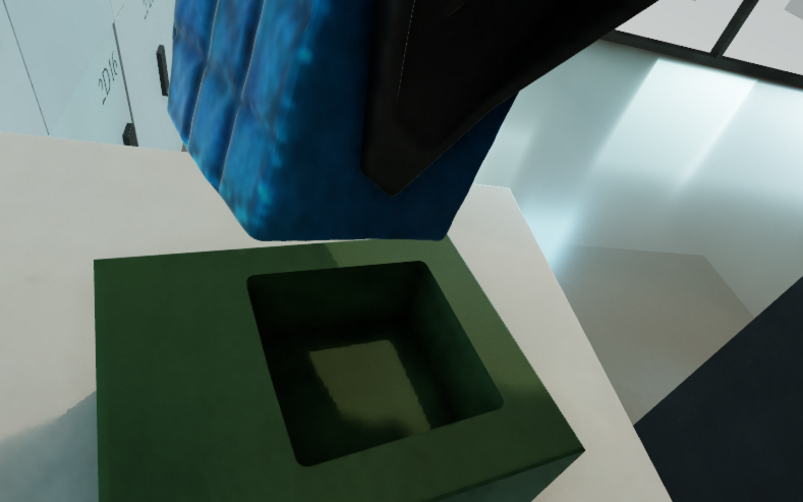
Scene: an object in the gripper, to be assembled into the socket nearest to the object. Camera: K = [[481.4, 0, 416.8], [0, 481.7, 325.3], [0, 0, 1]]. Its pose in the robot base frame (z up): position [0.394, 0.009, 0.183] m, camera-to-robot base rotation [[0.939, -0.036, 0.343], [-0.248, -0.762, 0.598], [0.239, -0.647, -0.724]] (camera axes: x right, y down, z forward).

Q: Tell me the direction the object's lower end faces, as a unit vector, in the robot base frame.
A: [-0.23, -0.16, -0.96]
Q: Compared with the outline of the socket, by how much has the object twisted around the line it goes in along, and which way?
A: Anticlockwise, 10°.
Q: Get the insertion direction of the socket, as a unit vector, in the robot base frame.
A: [0.00, 0.00, -1.00]
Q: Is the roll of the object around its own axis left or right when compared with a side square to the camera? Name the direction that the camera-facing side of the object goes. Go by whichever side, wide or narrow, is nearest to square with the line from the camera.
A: Right
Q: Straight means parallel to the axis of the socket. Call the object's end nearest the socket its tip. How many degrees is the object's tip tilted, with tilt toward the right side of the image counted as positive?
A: -10°
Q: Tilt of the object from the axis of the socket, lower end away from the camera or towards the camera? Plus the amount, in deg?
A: 13° towards
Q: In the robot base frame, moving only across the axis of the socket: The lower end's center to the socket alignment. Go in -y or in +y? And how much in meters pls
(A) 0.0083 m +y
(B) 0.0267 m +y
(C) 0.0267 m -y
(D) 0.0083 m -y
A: C
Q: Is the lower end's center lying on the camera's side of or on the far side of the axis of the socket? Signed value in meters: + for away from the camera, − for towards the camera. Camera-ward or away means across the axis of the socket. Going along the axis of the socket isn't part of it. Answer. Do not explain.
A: 0.0206
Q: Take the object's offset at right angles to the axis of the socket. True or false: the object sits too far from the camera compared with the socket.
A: True
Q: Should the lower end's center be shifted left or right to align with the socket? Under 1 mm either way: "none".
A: Right
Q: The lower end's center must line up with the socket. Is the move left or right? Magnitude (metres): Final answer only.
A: 0.0256 m right
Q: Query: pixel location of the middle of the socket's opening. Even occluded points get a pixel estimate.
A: (373, 341)
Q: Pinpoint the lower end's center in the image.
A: (308, 181)
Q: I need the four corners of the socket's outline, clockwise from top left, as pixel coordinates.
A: (243, 276), (423, 258), (511, 411), (295, 469)
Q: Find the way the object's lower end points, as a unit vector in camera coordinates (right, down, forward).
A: [-0.40, 0.75, 0.52]
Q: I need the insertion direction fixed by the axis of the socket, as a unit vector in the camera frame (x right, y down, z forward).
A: [-0.24, 0.65, 0.72]
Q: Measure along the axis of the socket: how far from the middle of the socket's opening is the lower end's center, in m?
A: 0.0372 m
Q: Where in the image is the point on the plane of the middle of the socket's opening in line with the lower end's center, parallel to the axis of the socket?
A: (300, 280)
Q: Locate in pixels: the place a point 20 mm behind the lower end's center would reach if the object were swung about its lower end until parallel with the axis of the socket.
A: (315, 109)
